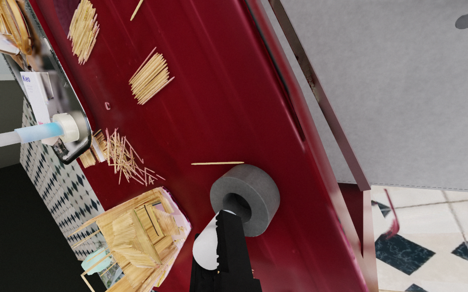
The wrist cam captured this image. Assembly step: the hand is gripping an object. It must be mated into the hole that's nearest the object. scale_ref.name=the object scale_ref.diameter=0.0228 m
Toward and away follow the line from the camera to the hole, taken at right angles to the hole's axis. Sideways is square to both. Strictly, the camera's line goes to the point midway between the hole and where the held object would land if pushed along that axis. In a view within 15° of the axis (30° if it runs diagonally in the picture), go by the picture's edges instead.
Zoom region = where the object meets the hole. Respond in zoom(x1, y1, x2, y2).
zoom(180, 180, 280, 280)
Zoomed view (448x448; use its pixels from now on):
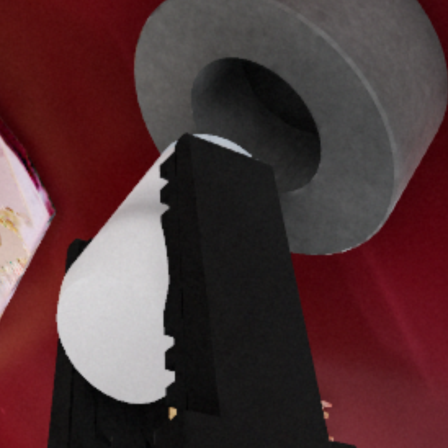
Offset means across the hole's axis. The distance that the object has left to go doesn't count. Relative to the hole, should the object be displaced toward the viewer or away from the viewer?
Toward the viewer
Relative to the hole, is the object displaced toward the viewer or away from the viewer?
Away from the viewer
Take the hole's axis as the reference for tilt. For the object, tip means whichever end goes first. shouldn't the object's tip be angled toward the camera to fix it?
yes
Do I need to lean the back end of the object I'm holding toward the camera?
No.
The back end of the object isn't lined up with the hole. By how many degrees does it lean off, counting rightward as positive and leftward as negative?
+3.8°
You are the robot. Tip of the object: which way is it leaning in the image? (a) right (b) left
b
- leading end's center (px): (214, 197)
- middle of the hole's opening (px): (253, 126)
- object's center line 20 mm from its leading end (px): (159, 278)
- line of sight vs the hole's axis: 48.8 degrees
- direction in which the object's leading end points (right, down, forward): [0.37, -0.21, 0.91]
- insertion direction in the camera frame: [0.52, -0.32, 0.79]
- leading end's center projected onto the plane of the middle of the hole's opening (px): (242, 163)
